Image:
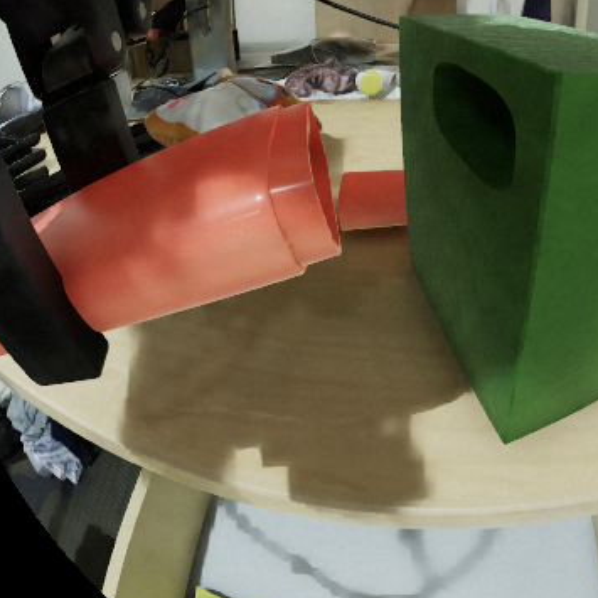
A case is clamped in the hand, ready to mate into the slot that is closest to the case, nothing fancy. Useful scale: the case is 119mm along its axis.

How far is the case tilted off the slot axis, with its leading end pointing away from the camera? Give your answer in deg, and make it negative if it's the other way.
-4.6
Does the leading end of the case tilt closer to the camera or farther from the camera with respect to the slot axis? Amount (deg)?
4.6 degrees closer
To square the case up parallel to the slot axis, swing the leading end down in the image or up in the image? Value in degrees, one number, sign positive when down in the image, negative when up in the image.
7.8
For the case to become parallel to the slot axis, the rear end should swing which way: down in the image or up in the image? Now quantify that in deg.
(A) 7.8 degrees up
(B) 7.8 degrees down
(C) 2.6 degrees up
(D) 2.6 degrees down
A
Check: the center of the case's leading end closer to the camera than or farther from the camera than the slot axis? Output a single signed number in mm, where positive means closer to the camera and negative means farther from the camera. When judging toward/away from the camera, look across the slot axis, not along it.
5.3
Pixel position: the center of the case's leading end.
(321, 164)
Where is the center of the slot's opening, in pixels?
(464, 117)
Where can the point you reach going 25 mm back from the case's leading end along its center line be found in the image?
(200, 206)
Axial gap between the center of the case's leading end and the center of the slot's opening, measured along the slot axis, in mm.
30.3 mm
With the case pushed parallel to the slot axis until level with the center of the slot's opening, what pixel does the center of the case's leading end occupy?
(477, 140)
